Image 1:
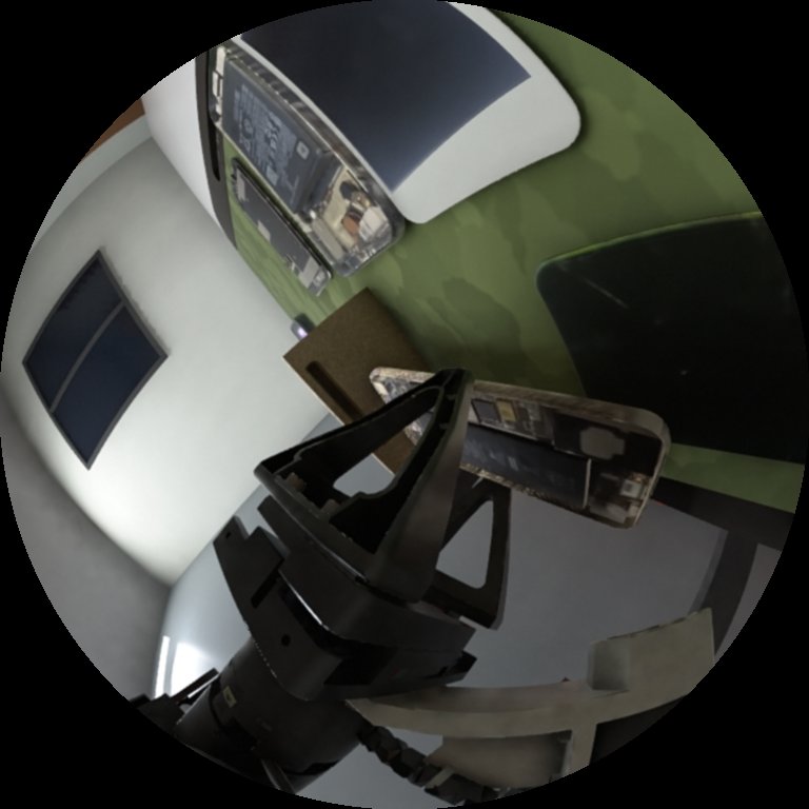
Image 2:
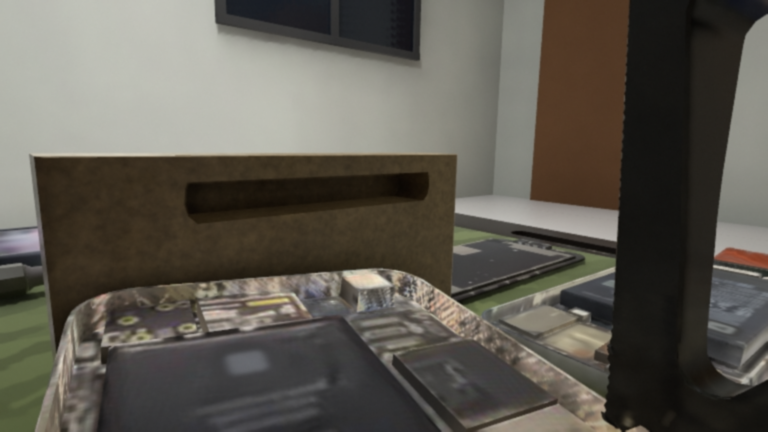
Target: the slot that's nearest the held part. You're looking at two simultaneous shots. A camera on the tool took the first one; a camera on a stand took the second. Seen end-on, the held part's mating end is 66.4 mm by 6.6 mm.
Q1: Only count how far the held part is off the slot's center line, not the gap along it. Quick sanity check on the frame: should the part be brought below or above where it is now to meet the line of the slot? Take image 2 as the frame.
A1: Above
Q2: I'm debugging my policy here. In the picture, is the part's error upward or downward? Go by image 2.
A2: Downward
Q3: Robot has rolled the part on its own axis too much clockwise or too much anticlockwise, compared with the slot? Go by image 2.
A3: clockwise
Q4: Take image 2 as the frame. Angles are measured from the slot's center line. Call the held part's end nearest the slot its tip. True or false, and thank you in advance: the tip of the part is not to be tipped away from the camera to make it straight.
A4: True
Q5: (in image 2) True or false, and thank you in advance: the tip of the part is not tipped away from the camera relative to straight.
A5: False
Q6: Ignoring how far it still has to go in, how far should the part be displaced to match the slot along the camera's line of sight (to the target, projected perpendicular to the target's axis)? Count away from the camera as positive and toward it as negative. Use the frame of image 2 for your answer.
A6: +12 mm
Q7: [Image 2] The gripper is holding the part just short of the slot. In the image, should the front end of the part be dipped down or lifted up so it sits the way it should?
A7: down
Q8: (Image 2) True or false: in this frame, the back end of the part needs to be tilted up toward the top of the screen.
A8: True
